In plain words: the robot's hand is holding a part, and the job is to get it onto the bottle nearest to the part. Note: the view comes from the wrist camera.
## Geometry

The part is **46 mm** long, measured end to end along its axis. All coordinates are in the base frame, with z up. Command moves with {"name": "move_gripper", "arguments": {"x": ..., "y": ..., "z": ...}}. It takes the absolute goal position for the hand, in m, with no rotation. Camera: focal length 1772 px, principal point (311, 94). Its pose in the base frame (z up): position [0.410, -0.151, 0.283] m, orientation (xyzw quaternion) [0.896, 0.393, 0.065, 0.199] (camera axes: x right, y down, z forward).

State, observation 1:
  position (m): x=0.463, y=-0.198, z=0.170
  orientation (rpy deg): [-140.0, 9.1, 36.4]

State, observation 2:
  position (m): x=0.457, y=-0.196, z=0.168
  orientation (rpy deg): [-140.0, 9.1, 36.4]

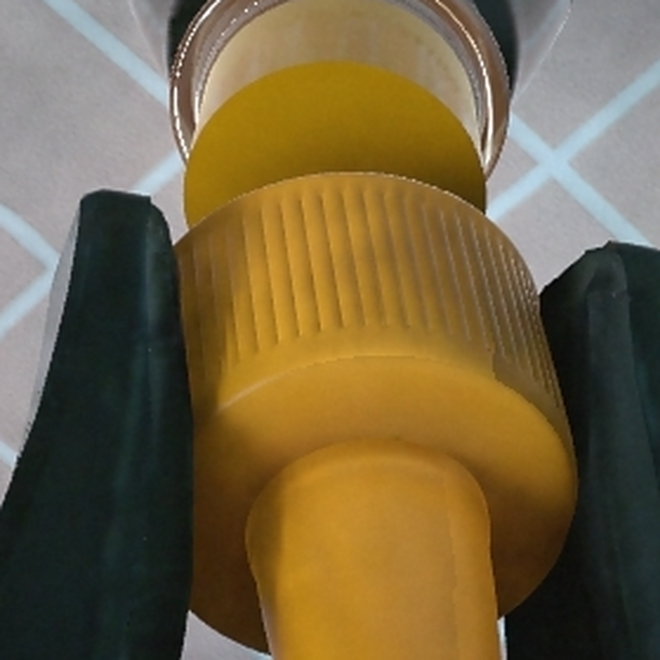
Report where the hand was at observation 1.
x=0.463, y=-0.198, z=0.170
